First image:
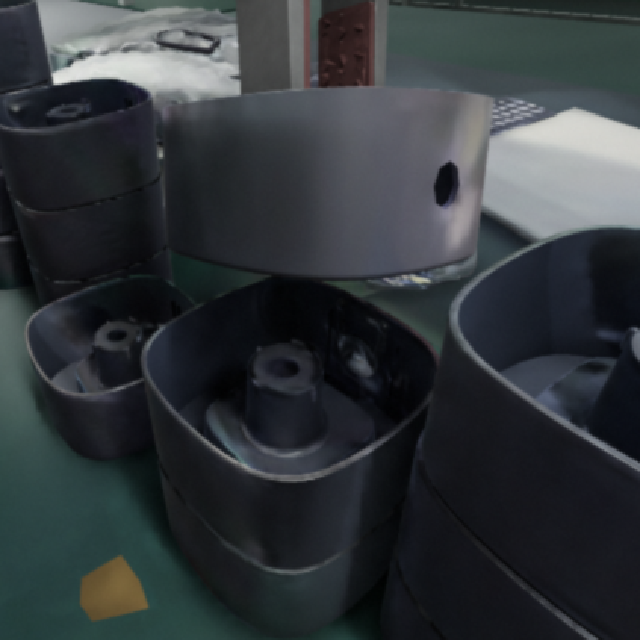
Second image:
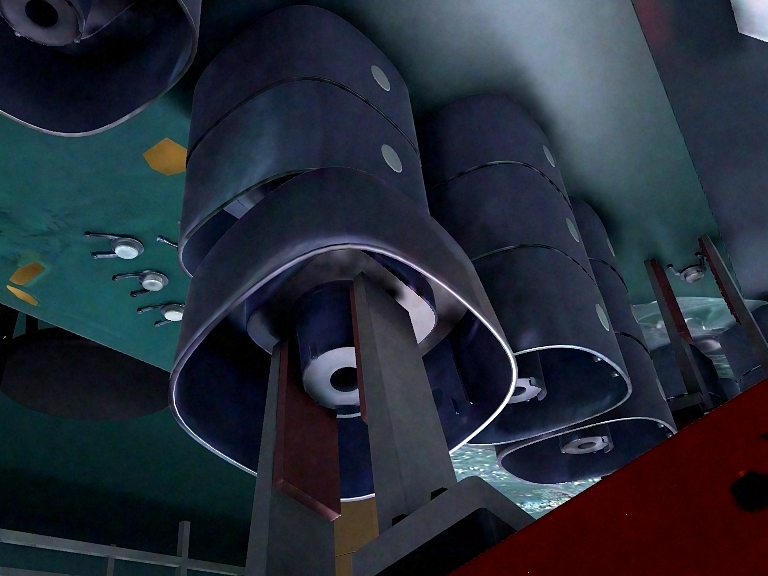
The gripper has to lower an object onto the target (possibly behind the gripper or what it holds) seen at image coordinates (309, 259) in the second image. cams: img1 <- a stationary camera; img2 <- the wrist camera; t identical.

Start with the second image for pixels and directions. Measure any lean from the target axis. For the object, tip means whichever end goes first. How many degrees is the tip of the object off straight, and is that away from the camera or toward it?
21°, away from the camera

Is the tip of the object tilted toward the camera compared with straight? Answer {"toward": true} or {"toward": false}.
{"toward": false}

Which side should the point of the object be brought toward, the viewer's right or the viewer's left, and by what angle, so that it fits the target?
The viewer's right, 2°

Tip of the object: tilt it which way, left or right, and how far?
2° to the right

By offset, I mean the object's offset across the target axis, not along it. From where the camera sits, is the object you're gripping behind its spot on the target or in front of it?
In front

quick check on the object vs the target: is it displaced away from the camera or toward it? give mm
toward the camera, 17 mm

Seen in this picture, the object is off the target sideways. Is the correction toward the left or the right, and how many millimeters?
Toward the left, 8 mm
